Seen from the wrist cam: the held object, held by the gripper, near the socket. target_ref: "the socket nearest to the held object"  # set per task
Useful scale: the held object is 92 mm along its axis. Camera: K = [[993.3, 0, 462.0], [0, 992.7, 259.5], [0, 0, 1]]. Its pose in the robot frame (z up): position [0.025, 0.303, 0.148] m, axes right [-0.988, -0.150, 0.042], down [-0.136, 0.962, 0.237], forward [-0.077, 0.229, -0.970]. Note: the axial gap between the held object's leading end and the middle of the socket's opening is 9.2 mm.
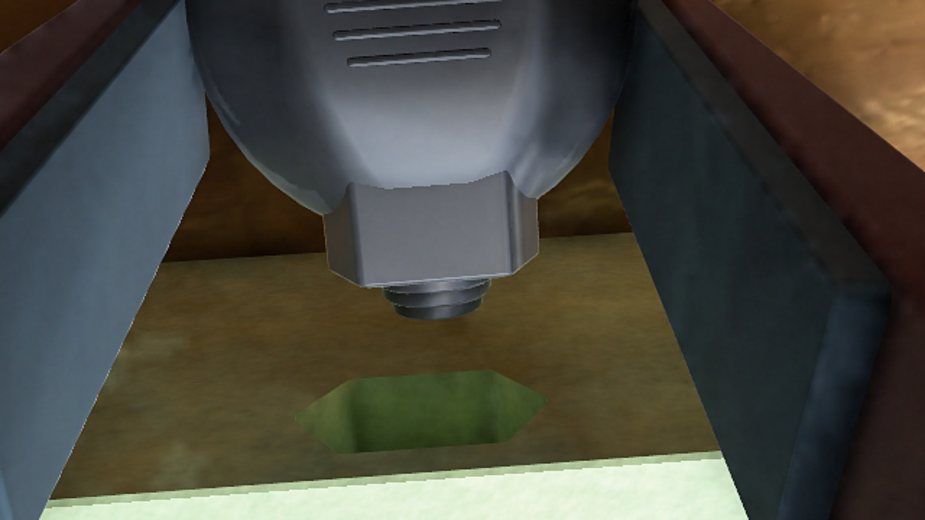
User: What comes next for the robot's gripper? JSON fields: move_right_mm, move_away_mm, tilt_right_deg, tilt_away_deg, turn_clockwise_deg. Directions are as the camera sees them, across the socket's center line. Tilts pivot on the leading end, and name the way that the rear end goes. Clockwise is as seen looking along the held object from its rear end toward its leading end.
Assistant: {"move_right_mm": -2.4, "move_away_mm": -5.5, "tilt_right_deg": 1, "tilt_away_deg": 1, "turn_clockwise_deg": 0}

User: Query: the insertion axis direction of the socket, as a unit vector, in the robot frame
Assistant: [-0.20, 0.98, 0.00]

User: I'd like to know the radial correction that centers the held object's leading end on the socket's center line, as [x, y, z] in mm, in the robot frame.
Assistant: [2.3, 0.5, 5.6]

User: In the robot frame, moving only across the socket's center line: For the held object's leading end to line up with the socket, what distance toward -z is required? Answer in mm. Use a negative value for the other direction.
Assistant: -6

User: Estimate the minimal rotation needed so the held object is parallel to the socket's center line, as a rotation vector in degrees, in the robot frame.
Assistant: [1, 0, -1]

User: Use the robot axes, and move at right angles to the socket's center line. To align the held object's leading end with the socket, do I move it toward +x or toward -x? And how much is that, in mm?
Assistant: +x, 2 mm

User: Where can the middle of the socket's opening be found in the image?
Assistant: (421, 407)

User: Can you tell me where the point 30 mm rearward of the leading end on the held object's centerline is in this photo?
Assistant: (415, 22)

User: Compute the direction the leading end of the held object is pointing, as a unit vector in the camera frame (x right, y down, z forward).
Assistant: [0.07, 0.96, 0.26]

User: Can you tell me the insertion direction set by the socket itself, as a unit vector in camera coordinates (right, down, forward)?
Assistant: [0.05, 0.97, 0.24]

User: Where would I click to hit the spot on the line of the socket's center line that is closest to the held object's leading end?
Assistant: (415, 323)

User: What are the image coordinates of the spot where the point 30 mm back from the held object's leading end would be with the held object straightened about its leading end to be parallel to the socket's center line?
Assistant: (420, 21)

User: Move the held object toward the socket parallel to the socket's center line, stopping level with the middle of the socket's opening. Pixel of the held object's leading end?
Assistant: (442, 387)
